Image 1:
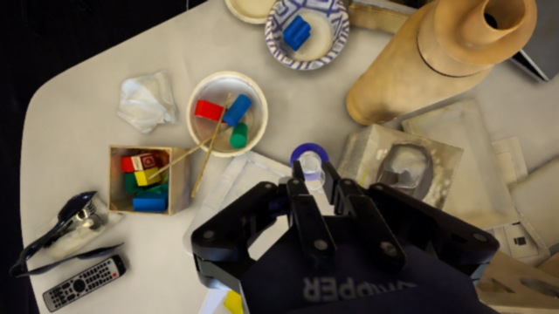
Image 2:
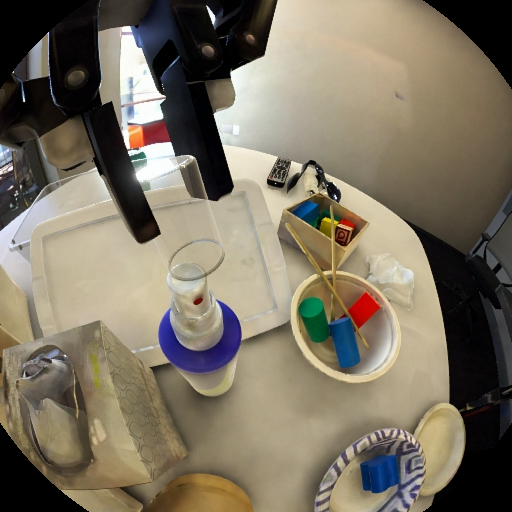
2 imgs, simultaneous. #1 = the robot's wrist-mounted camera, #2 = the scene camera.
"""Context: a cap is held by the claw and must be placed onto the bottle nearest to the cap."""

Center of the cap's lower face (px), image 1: [306, 165]
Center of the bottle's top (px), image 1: [311, 164]
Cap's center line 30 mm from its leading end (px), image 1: [311, 176]
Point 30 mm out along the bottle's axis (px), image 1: [313, 166]
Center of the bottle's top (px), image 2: [186, 276]
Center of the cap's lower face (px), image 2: [195, 258]
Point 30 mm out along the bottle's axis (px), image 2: [176, 211]
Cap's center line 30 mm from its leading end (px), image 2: [168, 187]
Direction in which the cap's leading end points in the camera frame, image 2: [0.13, 0.74, 0.66]
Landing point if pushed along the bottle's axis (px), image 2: [196, 267]
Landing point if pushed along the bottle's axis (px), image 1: [306, 165]
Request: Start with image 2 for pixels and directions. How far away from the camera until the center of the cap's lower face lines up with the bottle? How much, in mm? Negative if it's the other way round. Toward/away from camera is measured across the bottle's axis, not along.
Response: -4
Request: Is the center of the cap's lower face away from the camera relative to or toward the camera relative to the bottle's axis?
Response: Away
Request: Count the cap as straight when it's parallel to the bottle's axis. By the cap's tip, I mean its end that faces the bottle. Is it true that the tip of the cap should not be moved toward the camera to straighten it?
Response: Yes
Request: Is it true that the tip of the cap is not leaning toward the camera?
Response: No
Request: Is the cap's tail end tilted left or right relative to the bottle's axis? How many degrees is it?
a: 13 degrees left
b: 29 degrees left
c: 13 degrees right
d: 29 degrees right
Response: a
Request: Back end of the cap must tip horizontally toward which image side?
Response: Right
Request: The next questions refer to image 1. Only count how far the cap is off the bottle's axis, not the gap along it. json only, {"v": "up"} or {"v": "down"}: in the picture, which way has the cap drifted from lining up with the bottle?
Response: {"v": "down"}
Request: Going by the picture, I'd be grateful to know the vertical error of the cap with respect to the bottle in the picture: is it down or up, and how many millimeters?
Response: Down, 1 mm
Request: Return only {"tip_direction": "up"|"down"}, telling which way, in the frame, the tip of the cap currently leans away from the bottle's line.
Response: {"tip_direction": "up"}
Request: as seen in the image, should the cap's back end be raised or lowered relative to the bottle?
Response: it should be raised.
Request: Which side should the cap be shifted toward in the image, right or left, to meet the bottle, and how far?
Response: Right, 6 mm
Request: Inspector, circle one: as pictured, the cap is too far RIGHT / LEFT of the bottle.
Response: Left
